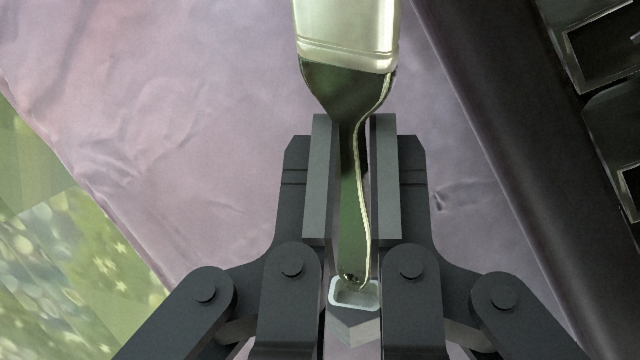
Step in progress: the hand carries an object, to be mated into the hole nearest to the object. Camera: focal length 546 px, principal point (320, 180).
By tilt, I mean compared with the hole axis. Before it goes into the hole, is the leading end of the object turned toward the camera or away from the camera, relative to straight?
toward
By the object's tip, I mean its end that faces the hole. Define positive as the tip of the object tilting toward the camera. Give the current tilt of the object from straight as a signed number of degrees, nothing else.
5
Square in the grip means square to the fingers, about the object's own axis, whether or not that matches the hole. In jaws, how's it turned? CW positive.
+19°
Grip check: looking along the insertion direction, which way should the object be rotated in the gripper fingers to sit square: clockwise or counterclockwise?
Counterclockwise
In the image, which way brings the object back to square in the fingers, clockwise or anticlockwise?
anticlockwise
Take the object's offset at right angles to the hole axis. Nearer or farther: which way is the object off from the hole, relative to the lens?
Farther
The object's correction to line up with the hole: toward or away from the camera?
Toward
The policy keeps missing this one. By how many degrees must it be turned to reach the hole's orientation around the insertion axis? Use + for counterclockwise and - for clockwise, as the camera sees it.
11°
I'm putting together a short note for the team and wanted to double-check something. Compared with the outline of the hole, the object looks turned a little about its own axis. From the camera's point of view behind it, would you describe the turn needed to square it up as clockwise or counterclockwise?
Counterclockwise
